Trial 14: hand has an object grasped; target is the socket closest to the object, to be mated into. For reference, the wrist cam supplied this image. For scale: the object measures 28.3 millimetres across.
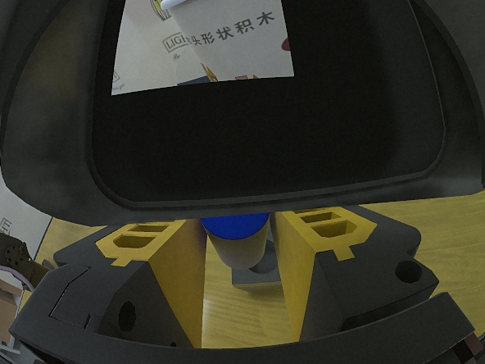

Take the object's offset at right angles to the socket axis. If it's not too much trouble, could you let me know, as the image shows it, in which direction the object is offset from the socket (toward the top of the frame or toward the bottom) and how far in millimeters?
Toward the bottom of the frame, 9.8 mm
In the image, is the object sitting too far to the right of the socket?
No
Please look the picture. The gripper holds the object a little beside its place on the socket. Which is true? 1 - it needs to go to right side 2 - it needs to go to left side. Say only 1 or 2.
1
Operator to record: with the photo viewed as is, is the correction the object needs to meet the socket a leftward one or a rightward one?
Rightward
